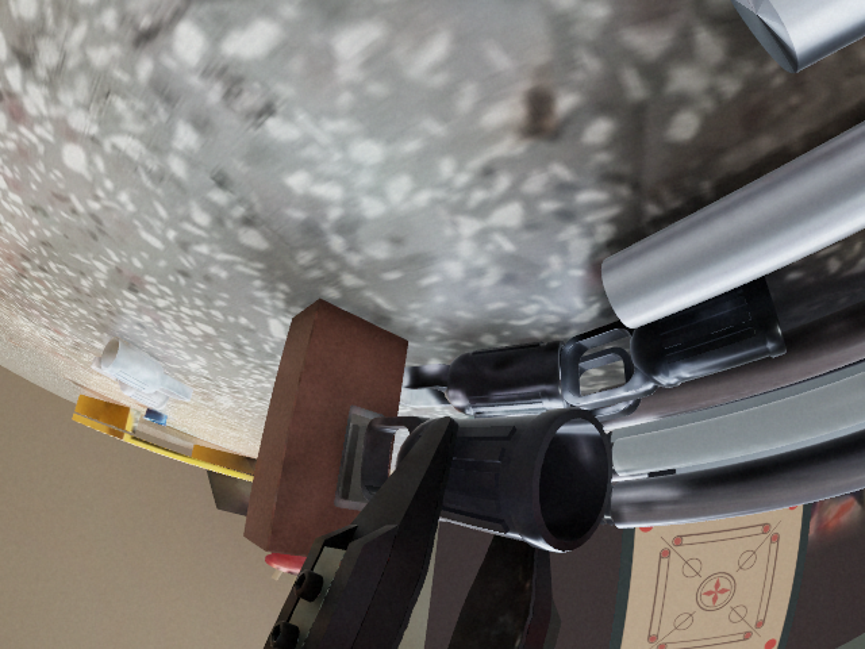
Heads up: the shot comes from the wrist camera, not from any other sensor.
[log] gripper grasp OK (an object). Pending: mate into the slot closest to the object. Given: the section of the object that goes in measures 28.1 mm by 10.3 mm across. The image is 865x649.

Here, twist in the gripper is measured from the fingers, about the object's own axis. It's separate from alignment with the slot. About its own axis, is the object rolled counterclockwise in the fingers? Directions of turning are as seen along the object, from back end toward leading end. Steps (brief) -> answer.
Across its leading end, its midline runs from (371, 488) to (376, 428)
Square in the fingers, that would run from (359, 484) to (388, 433)
So it's rolled about 27° counterclockwise
Answer: Yes
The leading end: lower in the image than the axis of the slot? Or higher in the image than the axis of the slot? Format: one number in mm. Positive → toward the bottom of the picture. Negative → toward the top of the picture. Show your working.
Leading end at (373, 458), slot at (361, 459)
Gap along the axis ≈ 7.6 mm
Pushed straight in, it lands at (361, 458)
Its miss has a component of 0.6 px toward the top of the picture
Scale that way ≈ 2.72 px/mm
Offset = 0.6 / 2.72 = 0.2 mm
Answer: -0.2
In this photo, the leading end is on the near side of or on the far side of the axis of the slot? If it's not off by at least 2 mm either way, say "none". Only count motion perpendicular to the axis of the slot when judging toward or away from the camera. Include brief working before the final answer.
Leading end at (373, 458), slot at (361, 459)
Gap along the axis ≈ 7.6 mm
Pushed straight in, it lands at (361, 458)
Its miss has a component of 0.9 px to the far side
Scale that way ≈ 2.32 px/mm
Offset = 0.9 / 2.32 = 0.4 mm
Answer: none
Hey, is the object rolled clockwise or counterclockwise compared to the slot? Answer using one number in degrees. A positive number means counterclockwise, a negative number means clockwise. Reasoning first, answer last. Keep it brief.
Across its leading end, its midline runs from (371, 488) to (376, 428)
Matched to the slot, that would run from (367, 487) to (380, 429)
So it's rolled about 7° counterclockwise
Answer: +7
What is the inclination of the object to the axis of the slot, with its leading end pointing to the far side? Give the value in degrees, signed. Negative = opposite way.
+7
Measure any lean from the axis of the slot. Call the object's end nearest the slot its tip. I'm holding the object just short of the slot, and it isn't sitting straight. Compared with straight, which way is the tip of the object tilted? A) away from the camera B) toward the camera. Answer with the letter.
A
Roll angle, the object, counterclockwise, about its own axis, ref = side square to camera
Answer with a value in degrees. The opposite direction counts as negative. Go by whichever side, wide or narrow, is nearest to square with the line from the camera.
+6
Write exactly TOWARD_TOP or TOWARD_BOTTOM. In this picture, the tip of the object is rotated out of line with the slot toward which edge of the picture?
TOWARD_TOP
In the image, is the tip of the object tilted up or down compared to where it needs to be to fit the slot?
up
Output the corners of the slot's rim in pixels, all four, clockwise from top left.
(352, 413), (382, 422), (370, 504), (338, 498)
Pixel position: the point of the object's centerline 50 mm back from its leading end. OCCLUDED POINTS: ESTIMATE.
(469, 474)
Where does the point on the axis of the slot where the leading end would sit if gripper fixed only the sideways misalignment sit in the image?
(372, 459)
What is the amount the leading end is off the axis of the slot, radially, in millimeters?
0.5 mm
